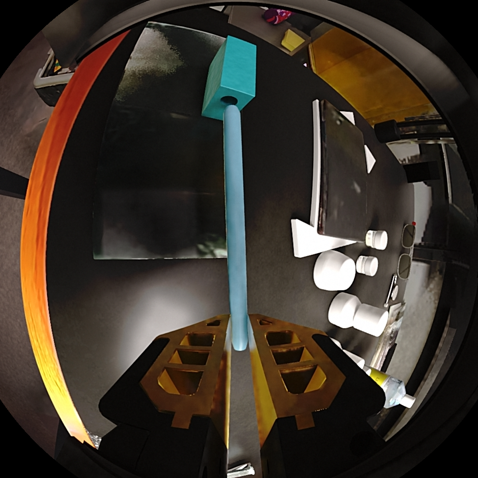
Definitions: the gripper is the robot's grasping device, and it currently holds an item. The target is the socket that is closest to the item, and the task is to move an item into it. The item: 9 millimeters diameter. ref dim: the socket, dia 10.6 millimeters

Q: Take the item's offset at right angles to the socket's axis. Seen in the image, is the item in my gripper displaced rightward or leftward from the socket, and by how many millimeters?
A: Rightward, 2 mm
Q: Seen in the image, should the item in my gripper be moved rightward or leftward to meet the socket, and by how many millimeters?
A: Leftward, 2 mm
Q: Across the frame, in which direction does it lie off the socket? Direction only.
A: right
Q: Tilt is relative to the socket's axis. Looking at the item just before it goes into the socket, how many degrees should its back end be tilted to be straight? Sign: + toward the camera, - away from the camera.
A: -6.4°
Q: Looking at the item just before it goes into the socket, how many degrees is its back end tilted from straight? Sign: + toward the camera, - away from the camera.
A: +6.4°
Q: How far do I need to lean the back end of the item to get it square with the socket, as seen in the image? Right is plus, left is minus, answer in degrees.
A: -4.5°
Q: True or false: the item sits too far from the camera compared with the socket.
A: False
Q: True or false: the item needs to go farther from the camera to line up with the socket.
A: True
